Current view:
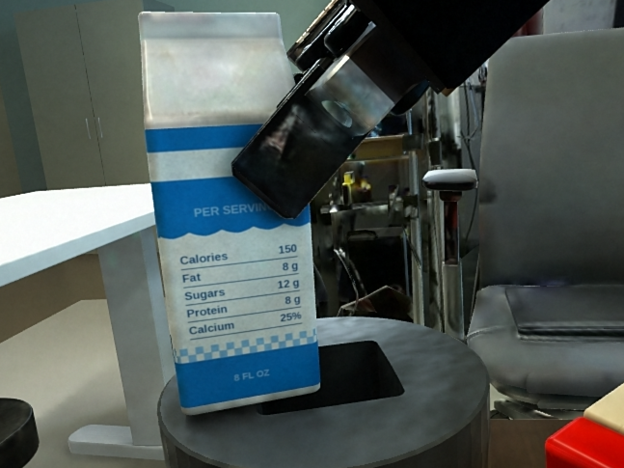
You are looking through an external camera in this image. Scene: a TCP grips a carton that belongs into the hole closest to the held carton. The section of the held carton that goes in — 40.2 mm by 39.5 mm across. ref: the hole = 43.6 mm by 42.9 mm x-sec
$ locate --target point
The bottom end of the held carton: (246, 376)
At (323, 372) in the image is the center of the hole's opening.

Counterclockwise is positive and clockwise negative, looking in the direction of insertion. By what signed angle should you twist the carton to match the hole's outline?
-8°

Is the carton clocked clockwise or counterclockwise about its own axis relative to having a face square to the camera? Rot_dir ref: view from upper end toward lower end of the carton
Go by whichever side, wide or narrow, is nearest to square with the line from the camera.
counterclockwise

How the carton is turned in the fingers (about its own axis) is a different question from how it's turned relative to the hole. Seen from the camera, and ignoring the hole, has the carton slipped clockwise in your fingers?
No

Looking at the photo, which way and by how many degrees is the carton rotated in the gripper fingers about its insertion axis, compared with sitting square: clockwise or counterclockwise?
counterclockwise, 4°

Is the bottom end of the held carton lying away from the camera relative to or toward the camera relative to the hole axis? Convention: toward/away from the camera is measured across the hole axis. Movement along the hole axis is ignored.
toward

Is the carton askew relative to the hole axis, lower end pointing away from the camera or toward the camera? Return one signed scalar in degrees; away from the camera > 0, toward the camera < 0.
0

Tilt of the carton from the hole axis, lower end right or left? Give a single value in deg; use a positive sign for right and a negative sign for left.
-1

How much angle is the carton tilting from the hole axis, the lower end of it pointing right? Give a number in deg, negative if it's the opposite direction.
-1

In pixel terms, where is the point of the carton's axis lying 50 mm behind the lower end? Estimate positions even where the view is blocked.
(230, 217)

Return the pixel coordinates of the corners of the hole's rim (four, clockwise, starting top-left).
(255, 354), (376, 338), (408, 394), (255, 417)

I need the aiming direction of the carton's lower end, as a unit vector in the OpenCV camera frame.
[0.05, 0.97, 0.22]

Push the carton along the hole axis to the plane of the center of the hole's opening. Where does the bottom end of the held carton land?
(247, 384)

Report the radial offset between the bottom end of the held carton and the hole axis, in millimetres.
24.3 mm
